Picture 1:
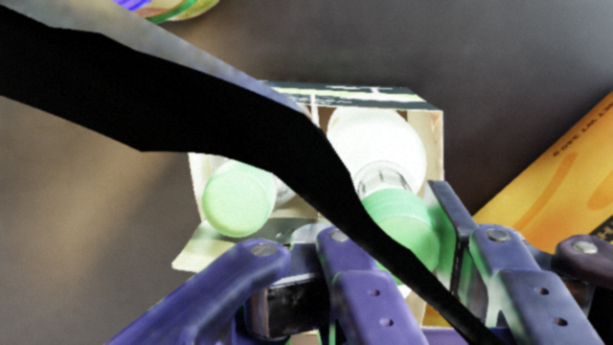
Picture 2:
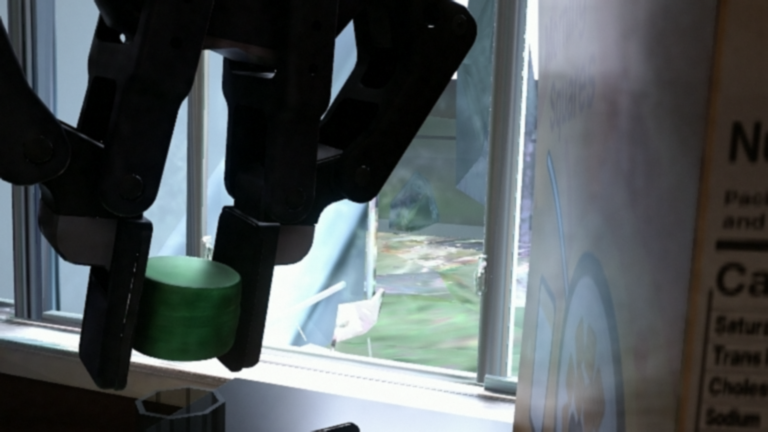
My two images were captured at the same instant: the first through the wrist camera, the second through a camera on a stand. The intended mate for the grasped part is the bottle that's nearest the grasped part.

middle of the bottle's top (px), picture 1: [387, 208]
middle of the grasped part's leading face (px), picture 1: [390, 222]
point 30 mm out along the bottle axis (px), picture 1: [396, 239]
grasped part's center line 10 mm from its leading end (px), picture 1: [395, 238]
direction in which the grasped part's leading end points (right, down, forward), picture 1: [0.00, -0.40, 0.92]
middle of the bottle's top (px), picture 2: [180, 401]
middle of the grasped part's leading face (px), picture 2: [178, 340]
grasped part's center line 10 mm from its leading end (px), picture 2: [184, 300]
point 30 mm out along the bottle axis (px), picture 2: [181, 278]
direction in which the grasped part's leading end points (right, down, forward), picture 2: [-0.18, 0.96, 0.20]
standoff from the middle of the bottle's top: 15.0 mm
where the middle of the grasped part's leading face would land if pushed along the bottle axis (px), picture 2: [178, 401]
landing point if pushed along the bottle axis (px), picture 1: [386, 208]
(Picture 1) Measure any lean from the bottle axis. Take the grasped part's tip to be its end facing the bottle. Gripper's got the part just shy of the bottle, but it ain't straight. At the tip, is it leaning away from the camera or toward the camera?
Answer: Toward
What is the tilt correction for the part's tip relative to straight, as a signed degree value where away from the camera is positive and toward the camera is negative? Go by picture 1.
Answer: +10°
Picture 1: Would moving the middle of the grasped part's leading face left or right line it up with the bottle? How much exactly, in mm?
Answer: 0.4 mm right
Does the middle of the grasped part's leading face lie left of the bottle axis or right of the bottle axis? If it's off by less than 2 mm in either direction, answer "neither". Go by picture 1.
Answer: neither
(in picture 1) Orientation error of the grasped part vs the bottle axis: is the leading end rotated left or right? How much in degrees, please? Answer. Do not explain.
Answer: 0 degrees
